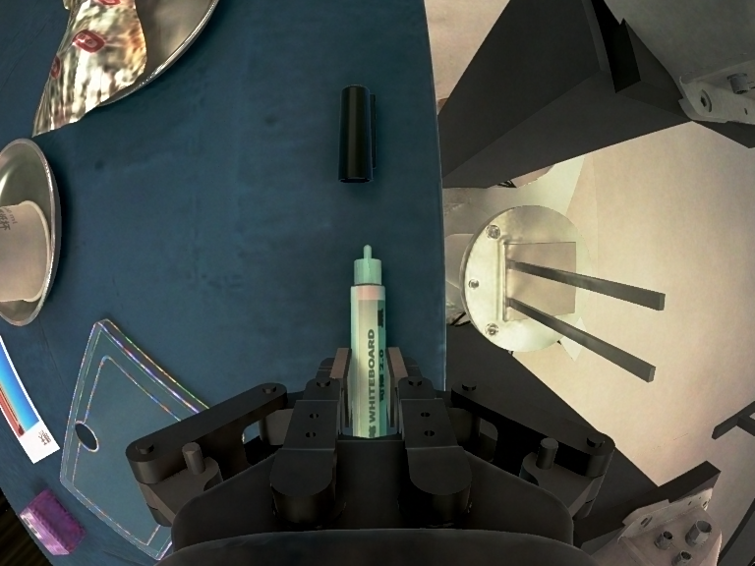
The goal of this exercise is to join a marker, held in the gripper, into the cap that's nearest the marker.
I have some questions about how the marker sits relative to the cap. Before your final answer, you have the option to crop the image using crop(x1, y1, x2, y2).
crop(270, 140, 490, 360)
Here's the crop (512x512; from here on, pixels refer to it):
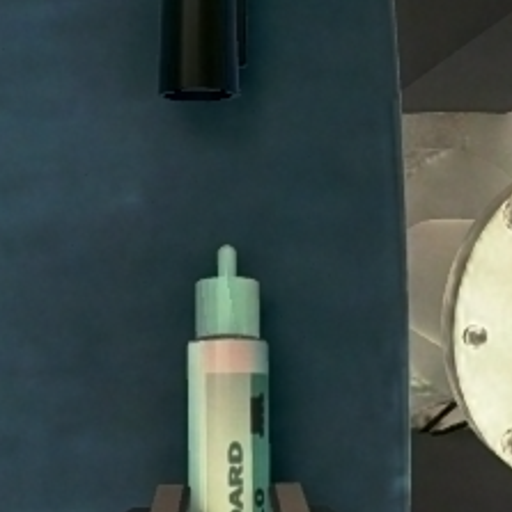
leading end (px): (226, 245)
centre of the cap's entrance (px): (198, 95)
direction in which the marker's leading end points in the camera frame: [-0.01, -0.99, 0.12]
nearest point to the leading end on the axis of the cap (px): (199, 246)
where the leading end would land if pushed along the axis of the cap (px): (225, 98)
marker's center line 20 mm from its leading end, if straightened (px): (228, 341)

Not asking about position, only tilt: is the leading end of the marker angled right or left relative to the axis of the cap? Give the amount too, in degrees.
0 deg

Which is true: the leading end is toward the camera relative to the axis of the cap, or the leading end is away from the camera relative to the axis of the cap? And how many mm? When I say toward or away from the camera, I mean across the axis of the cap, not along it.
Hard to tell from this view: probably between 3.0 mm toward and 10.0 mm away. I'd look again from closer, or from another side.

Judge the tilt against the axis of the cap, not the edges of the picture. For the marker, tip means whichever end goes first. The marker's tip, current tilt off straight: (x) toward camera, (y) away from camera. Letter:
y

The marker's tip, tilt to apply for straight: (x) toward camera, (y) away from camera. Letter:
x
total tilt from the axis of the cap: 15 deg
